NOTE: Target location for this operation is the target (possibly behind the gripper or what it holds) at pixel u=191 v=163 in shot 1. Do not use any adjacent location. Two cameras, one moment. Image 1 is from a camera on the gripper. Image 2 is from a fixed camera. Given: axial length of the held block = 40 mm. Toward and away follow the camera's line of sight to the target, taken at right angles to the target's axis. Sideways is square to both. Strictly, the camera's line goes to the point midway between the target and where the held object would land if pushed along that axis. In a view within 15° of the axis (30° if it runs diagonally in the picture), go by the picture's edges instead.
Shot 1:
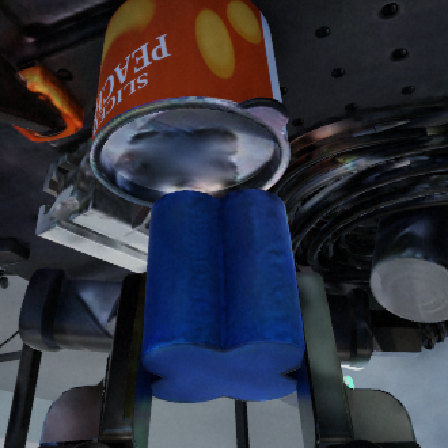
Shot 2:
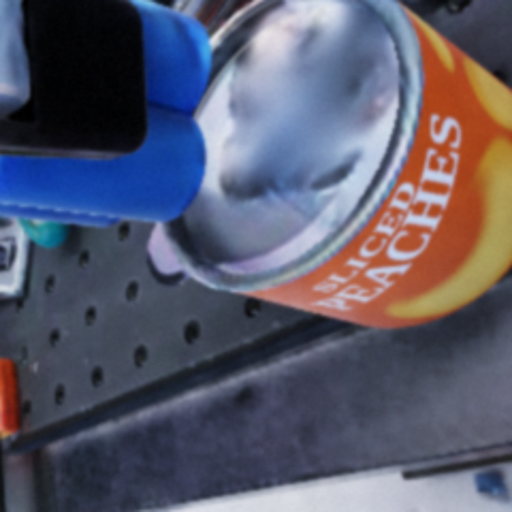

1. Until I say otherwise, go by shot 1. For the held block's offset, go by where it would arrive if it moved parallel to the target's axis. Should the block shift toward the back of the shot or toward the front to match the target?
Toward the back
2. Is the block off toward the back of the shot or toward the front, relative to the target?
Toward the front
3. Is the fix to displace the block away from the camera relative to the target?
Yes
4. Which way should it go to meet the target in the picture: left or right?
Left
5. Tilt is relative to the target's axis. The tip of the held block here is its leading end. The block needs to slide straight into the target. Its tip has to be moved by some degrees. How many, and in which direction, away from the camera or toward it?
8 degrees, toward the camera.
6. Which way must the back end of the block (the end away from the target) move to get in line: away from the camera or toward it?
Away from the camera
